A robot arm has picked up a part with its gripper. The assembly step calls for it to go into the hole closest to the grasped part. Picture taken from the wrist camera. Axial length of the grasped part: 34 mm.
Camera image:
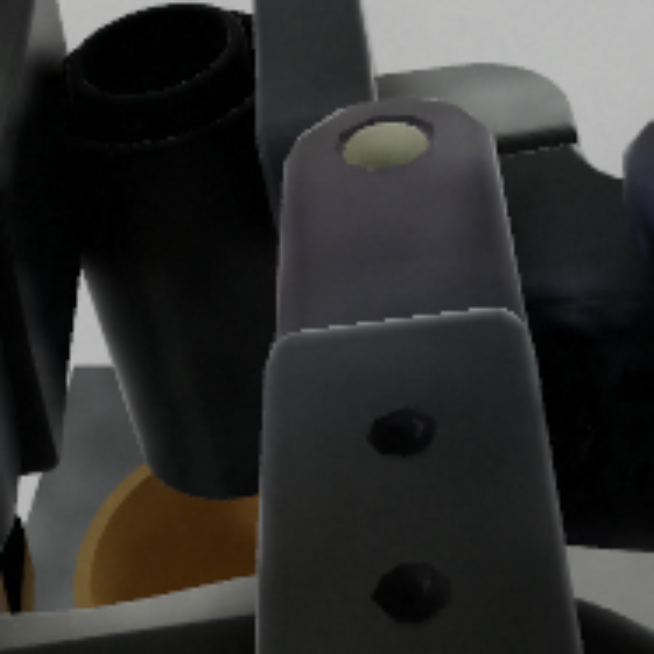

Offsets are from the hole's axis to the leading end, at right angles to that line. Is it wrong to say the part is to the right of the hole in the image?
No

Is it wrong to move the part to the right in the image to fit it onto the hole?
Yes

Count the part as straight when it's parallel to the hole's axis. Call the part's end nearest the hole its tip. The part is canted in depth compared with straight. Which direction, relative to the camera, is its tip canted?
Toward the camera

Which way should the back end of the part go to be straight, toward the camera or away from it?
Toward the camera, by 11.0°.
